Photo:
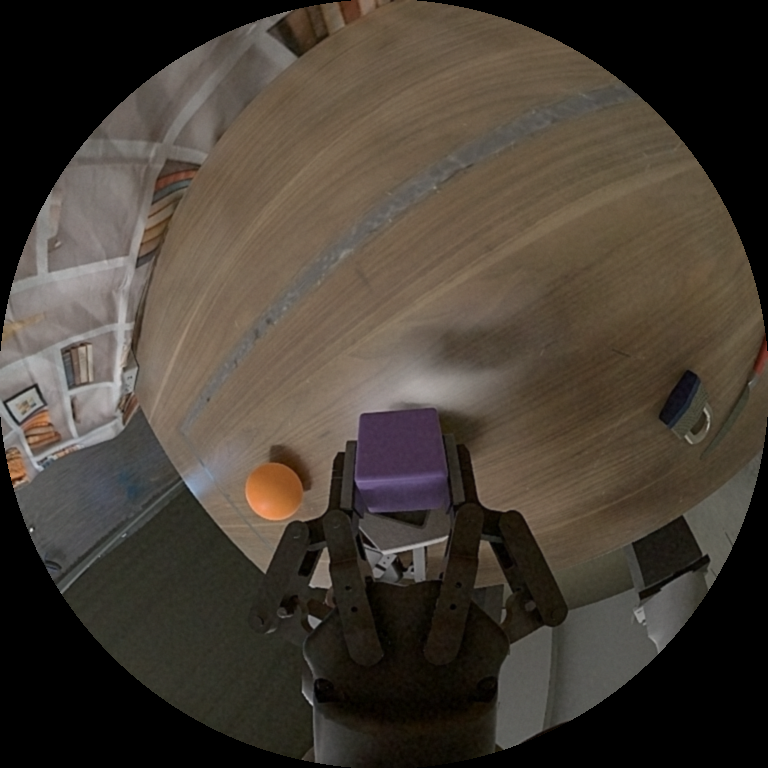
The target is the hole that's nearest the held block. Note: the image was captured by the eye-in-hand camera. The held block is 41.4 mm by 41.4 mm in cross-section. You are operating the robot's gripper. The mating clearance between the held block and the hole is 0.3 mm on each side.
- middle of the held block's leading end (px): (404, 480)
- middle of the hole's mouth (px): (402, 491)
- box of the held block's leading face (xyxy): [369, 449, 442, 513]
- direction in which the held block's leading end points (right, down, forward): [0.12, 0.74, 0.66]
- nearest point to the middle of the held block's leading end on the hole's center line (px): (401, 476)
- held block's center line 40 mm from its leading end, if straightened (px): (402, 451)
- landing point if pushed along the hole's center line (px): (404, 494)

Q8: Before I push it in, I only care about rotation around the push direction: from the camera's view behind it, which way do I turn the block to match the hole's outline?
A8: Clockwise

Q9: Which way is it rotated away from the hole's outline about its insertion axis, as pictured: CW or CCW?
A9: CCW

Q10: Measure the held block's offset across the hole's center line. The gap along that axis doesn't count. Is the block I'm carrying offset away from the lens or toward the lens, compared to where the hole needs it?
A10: It's offset toward the lens.

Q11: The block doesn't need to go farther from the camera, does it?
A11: Yes, it does.

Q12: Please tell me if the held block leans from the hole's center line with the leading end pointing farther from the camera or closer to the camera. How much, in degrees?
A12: closer, 7 degrees

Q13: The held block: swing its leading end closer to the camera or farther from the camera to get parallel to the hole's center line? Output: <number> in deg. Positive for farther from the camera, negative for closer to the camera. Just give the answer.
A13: 7

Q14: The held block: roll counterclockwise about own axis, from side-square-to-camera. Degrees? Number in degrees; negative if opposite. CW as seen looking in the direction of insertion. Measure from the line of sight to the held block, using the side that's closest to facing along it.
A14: -4
